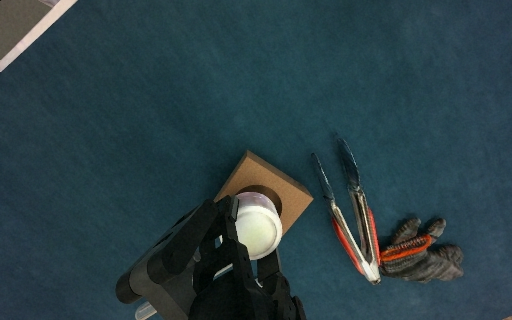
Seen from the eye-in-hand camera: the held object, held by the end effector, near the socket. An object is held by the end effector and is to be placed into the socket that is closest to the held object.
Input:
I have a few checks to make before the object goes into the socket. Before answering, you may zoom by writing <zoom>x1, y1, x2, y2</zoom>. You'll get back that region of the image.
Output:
<zoom>200, 140, 320, 260</zoom>
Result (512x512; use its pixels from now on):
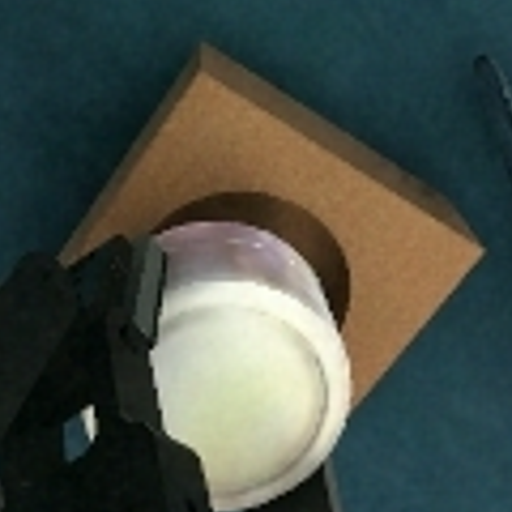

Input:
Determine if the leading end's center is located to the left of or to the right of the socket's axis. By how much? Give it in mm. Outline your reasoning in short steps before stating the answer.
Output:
Leading end at [211, 325], socket at [240, 293]
Gap along the axis ≈ 10.4 mm
Pushed straight in, it lands at [211, 303]
Its miss has a component of 28.4 px to the left
Scale that way ≈ 3.69 px/mm
Offset = 28.4 / 3.69 = 7.7 mm
Answer: Left, 7.7 mm

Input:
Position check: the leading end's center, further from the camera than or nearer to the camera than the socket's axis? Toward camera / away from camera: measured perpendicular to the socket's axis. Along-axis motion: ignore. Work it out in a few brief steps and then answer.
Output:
Leading end at [211, 325], socket at [240, 293]
Gap along the axis ≈ 10.4 mm
Pushed straight in, it lands at [211, 303]
Its miss has a component of 8.8 px further from the camera
Scale that way ≈ 3.25 px/mm
Offset = 8.8 / 3.25 = 2.7 mm
Answer: Further

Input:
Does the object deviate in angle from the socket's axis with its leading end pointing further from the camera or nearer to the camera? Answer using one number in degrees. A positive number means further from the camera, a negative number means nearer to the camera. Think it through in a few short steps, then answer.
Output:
If it were straight, the object would be seen about 34° from end-on
It's seen about 32° from end-on
Its tail end leans 34 - 32 = 2° nearer to the camera, so its leading end points further from the camera
Answer: +2

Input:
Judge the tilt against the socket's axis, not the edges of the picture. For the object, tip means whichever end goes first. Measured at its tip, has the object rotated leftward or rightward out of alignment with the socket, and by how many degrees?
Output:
Leftward, 3°

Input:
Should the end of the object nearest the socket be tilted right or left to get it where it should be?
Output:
right
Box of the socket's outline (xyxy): [128, 191, 350, 387]
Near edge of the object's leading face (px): [208, 219]
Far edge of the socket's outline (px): [241, 387]
